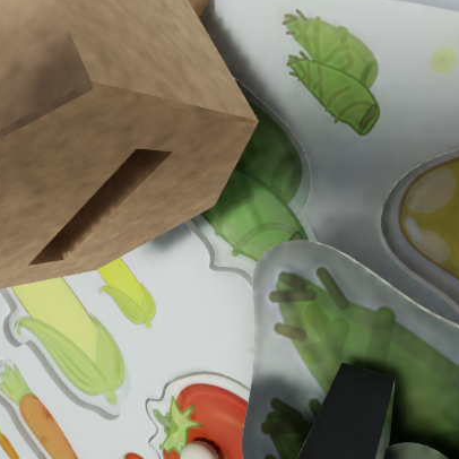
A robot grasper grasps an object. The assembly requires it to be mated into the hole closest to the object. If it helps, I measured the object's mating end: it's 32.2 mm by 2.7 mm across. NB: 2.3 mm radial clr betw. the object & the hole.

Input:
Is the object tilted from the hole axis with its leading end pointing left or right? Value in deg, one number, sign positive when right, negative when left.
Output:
1
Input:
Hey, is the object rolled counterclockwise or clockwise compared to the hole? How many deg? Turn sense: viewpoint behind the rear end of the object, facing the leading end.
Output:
clockwise, 14°
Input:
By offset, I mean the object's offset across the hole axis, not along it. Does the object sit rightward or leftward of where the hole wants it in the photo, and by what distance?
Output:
Rightward, 25.3 mm
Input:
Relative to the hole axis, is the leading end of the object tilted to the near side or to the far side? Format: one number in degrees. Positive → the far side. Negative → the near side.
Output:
2
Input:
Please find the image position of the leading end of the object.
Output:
(275, 246)
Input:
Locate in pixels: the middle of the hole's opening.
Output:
(95, 213)
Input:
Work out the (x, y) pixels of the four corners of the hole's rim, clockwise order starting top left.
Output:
(136, 148), (173, 151), (64, 259), (27, 265)
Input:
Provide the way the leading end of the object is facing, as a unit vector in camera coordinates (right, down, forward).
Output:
[-0.45, -0.83, 0.34]
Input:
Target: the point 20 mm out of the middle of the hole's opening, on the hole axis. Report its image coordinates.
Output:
(137, 320)
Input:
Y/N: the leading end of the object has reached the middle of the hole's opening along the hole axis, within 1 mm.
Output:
no
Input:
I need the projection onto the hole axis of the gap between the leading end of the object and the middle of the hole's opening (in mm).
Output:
19.5 mm
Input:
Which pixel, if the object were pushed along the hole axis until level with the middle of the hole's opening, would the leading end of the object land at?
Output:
(226, 154)
